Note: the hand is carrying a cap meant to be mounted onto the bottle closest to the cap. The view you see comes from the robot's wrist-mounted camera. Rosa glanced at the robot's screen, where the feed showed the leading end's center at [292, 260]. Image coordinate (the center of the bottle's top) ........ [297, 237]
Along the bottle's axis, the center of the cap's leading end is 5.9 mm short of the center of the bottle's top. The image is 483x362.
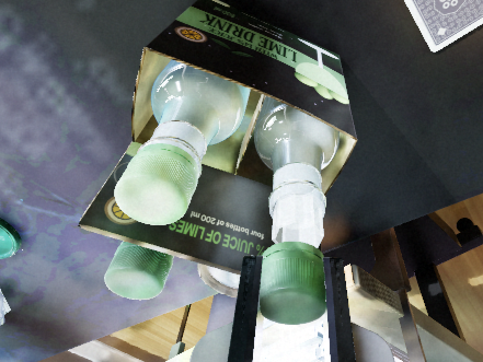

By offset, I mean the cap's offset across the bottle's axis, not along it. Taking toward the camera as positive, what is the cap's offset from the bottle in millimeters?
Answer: -6.7 mm
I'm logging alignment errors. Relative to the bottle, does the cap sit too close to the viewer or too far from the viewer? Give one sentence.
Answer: It sits too far from the viewer.
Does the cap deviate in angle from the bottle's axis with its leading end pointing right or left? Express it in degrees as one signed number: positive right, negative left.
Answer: 0
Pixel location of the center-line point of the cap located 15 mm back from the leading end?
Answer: [292, 298]
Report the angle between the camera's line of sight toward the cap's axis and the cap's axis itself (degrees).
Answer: 56°
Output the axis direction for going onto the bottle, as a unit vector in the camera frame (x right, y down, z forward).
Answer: [0.00, -0.56, 0.83]
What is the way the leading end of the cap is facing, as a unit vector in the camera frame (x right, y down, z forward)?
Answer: [0.00, -0.56, 0.83]
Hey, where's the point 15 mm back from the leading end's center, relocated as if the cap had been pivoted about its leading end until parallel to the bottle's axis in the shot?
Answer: [292, 298]
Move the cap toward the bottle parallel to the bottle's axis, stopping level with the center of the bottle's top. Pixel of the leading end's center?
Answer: [292, 248]
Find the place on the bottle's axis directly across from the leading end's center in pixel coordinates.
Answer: [297, 250]
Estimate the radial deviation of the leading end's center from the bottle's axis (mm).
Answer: 6.9 mm
